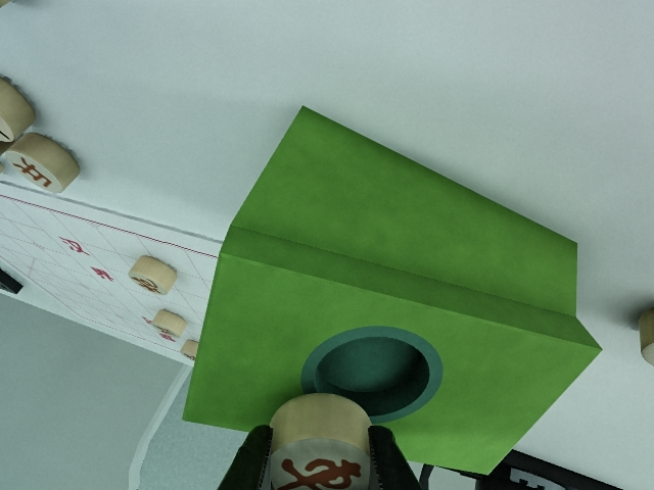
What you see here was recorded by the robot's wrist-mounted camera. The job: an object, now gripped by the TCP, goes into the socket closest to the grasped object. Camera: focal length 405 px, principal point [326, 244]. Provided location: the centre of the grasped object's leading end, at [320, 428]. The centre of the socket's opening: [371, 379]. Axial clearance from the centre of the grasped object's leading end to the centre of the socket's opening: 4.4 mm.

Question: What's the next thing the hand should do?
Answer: Swing the object's tail end 5° farther from the camera, pivoting on its leading end. Move the object 13.0 mm right and 10.9 mm closer to the camera. Then guide it straight in.
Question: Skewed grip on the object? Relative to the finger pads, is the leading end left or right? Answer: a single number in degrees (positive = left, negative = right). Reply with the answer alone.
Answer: -1
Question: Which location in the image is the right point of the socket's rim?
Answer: [429, 375]
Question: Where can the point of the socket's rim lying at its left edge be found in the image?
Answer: [314, 383]
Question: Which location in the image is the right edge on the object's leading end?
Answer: [372, 425]
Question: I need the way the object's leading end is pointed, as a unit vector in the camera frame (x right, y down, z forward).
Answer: [0.01, -0.44, 0.90]
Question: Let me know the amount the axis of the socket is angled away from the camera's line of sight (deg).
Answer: 50
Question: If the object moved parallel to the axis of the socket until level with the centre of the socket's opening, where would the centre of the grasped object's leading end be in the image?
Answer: [320, 412]
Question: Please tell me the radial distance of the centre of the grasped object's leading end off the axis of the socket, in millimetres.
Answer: 17.0
